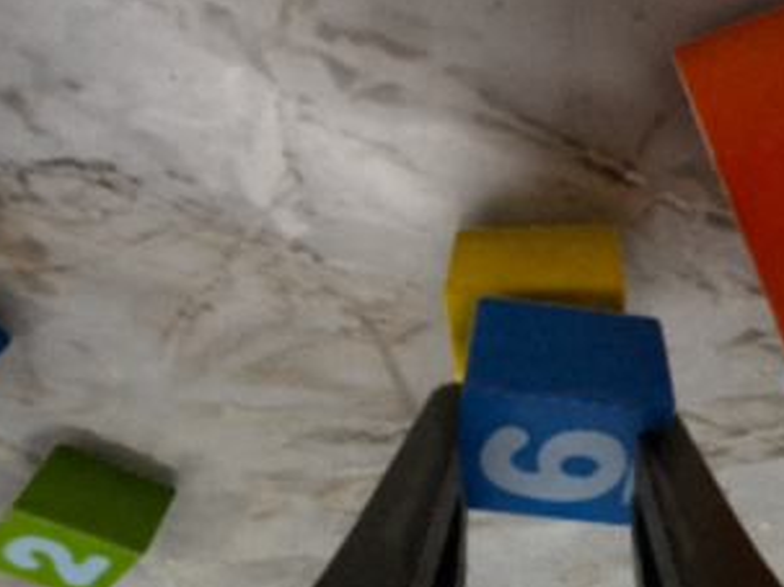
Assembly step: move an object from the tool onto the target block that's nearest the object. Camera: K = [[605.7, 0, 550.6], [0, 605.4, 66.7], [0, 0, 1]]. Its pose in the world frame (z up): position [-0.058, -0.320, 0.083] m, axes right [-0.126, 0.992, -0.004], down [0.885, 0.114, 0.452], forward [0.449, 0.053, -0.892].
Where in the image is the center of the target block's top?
[537, 354]
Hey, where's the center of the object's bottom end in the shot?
[556, 366]
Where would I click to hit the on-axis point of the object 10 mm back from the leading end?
[555, 427]
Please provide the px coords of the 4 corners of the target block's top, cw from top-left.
[440, 293], [626, 289], [623, 407], [459, 410]
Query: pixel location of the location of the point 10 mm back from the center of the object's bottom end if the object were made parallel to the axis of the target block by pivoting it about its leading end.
[556, 428]
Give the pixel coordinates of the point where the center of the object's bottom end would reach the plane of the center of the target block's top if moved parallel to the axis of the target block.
[556, 347]
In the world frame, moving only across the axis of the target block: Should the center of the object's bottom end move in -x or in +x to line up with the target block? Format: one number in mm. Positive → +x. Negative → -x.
2
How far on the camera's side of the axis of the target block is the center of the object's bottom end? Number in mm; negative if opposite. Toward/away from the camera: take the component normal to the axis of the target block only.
2
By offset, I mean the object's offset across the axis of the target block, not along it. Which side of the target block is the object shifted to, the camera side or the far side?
The camera side, 2 mm.
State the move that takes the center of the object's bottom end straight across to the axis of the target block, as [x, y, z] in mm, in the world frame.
[2.0, -2.8, 0.0]
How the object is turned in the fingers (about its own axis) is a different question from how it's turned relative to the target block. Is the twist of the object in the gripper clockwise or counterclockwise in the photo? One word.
clockwise
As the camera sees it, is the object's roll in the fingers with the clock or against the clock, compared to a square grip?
with the clock
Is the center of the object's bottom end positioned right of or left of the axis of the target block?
Right
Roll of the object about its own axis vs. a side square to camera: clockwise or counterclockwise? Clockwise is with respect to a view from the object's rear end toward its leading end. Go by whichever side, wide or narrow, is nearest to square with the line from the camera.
Clockwise
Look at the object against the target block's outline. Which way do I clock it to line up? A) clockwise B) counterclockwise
B
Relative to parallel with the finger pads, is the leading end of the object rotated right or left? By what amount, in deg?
1.0° right
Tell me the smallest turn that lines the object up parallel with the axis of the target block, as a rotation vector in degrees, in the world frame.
[-1, 1, 0]
